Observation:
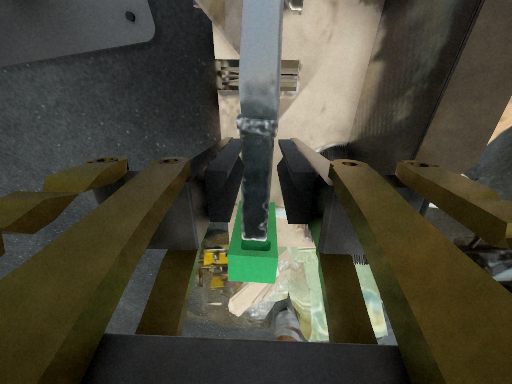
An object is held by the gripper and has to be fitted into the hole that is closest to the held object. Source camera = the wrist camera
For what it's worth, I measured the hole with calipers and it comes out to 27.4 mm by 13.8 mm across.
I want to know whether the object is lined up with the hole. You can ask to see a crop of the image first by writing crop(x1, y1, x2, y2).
crop(200, 150, 310, 260)
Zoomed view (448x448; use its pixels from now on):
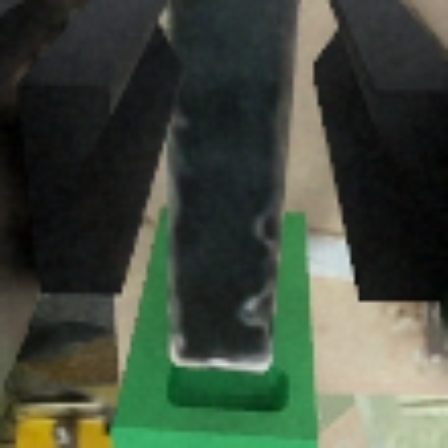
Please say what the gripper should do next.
Shift the object 0.0034 m away from the camera. Then slide it straight in.
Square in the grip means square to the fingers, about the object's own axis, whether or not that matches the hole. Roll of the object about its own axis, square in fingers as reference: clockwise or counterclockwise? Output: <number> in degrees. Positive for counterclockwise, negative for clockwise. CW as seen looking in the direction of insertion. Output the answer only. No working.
-3
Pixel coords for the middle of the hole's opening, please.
(227, 386)
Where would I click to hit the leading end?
(221, 361)
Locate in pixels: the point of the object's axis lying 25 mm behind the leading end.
(223, 270)
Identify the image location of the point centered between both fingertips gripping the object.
(249, 19)
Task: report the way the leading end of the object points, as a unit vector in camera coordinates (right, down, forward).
[-0.02, 0.85, 0.53]
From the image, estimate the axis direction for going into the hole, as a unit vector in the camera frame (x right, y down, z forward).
[-0.03, 0.86, 0.51]
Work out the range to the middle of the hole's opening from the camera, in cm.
18.6 cm
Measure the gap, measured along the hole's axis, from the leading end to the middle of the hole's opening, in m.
0.0109 m
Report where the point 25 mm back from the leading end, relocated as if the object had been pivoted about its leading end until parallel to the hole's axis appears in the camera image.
(224, 268)
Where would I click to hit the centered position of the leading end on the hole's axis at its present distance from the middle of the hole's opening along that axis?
(229, 350)
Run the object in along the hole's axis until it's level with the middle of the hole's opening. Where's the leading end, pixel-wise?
(219, 397)
